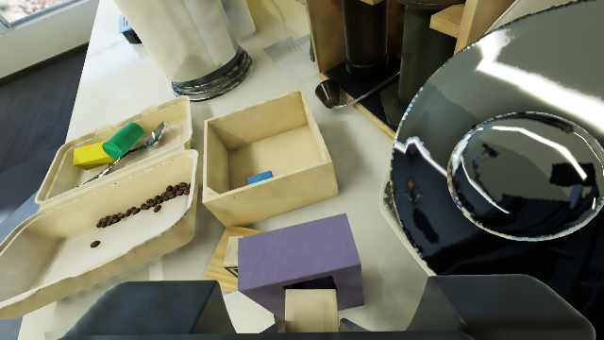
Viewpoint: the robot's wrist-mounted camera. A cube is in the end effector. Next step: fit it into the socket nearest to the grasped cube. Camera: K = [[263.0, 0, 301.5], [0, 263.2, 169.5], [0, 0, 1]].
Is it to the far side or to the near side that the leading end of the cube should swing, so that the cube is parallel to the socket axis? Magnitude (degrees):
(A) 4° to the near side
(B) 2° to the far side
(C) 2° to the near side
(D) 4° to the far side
A

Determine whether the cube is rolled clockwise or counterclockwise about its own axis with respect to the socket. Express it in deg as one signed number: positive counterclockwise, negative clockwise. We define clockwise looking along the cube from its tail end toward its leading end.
-12

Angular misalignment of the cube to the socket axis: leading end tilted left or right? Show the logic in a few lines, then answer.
Leading end at x=310, y=297
10 mm back along its center line: x=310, y=315
If it were straight, that would be at x=313, y=315
The difference has a component of 2.4 px left
At about 1.69 px/mm, that's 2.4 / 1.69 = 1.4 mm
Its tail end leans asin(1.4 / 10) = 8° that way, so its leading end points right
=> right

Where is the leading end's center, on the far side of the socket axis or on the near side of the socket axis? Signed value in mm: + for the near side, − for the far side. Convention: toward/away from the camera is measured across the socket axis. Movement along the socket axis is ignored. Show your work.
Leading end at x=310, y=297, socket at x=311, y=288
Gap along the axis ≈ 5.0 mm
Pushed straight in, it lands at x=308, y=289
Its miss has a component of 0.8 px to the far side
Scale that way ≈ 0.47 px/mm
Offset = 0.8 / 0.47 = 1.7 mm
=> -1.7

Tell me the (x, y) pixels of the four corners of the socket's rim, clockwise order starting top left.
x=281, y=286, x=331, y=275, x=337, y=289, x=294, y=299

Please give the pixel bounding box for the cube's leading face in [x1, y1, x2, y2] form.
[285, 288, 336, 305]

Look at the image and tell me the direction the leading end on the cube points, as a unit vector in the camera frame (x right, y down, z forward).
[0.00, -0.72, 0.69]
